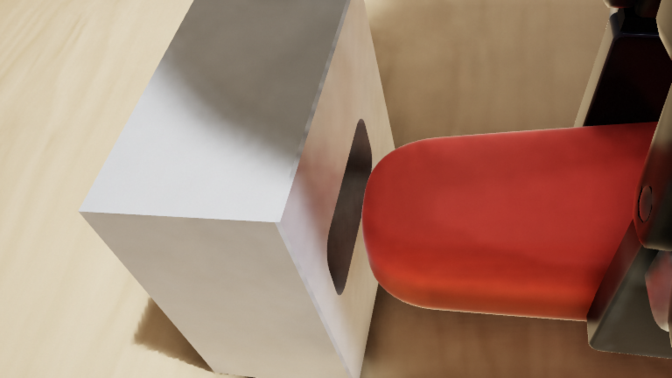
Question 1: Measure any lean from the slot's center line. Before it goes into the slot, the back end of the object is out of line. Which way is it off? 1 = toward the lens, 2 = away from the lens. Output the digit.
2

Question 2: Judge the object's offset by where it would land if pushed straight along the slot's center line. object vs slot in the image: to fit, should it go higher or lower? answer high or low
high

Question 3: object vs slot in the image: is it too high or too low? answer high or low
low

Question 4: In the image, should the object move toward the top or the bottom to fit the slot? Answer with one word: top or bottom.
top

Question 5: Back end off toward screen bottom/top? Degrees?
Toward screen top, 3°
